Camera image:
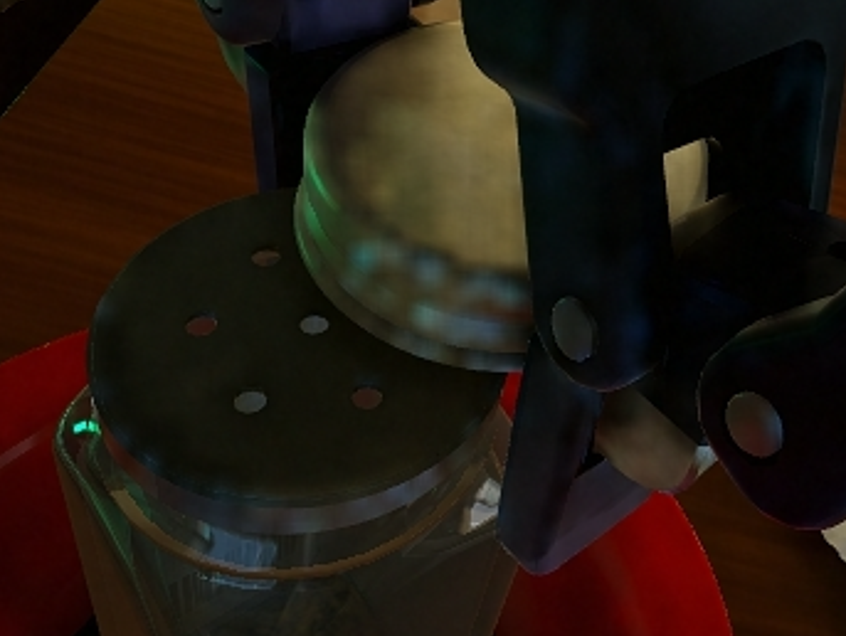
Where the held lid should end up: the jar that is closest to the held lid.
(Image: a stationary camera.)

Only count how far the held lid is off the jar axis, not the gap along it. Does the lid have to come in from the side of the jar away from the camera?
Yes
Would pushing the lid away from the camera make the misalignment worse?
Yes
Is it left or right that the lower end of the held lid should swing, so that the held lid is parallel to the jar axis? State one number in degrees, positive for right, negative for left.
-1.1
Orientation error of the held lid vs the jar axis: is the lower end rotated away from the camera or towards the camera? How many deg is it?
Towards, 0.4°
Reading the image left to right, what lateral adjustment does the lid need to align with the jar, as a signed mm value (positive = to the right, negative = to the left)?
-18.3 mm
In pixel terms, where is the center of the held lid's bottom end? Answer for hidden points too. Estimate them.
(501, 216)
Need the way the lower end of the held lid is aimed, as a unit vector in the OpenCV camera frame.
[-0.20, 0.65, 0.73]
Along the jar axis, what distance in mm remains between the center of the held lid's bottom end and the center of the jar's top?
1.3 mm
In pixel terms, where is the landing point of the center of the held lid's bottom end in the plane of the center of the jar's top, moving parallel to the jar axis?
(500, 224)
